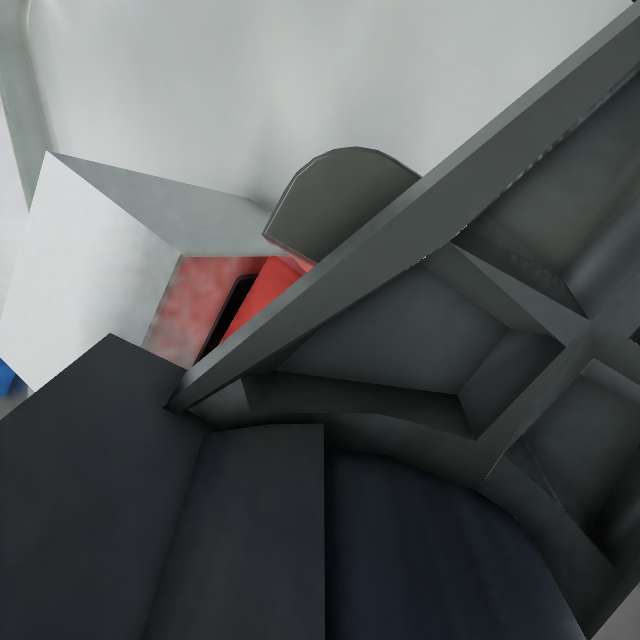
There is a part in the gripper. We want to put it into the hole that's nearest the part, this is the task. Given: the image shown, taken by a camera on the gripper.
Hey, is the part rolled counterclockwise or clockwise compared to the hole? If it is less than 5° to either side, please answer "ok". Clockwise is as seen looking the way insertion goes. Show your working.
Across its leading end, its midline runs from (243, 343) to (296, 254)
Matched to the hole, that would run from (245, 342) to (295, 254)
So it's rolled about 2° clockwise
So: ok

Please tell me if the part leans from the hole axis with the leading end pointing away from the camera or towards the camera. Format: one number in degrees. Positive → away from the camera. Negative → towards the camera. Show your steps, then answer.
If it were straight, the part would be seen about 69° from end-on
It's seen about 71° from end-on
Its back end leans 71 - 69 = 2° away from the camera, so its leading end points towards the camera
So: -2

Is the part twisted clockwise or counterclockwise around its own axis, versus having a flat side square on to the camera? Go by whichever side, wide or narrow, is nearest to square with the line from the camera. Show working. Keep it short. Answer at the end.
Across its leading end, its midline runs from (243, 343) to (296, 254)
Square to the camera, that would run from (235, 344) to (302, 257)
So it's rolled about 21° counterclockwise
So: counterclockwise

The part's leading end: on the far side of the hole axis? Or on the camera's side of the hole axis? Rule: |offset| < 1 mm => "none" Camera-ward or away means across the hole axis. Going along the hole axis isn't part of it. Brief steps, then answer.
Leading end at (269, 300), hole at (248, 322)
Gap along the axis ≈ 2.8 mm
Pushed straight in, it lands at (262, 295)
Its miss has a component of 5.1 px towards the camera
Scale that way ≈ 1.13 px/mm
Offset = 5.1 / 1.13 = 4.5 mm
So: camera's side

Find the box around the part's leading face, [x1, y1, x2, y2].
[210, 252, 318, 355]

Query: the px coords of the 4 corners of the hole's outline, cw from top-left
(239, 279), (299, 273), (255, 351), (189, 379)

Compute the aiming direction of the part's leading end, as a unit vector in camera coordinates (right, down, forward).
[-0.78, -0.59, 0.21]

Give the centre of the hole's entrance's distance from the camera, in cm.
13.7 cm
